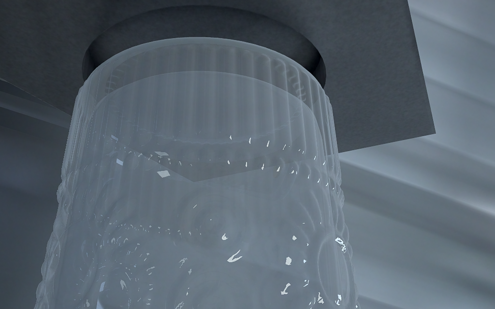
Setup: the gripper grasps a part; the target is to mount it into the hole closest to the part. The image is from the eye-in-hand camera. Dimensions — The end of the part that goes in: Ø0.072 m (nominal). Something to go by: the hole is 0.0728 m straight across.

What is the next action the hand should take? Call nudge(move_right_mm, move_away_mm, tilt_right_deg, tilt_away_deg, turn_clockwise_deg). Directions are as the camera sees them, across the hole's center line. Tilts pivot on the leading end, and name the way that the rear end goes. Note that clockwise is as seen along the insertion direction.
nudge(-0.2, 3.2, 1, -1, 0)
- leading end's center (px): (207, 103)
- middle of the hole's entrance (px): (207, 88)
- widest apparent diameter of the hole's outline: 244 px
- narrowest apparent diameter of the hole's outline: 133 px
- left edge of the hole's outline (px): (85, 85)
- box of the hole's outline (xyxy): [82, 4, 325, 138]
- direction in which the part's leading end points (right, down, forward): [-0.01, -0.92, 0.39]
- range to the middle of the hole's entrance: 13.8 cm
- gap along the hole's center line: 7.3 mm
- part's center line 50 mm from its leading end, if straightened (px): (205, 277)
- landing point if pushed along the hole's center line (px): (207, 82)
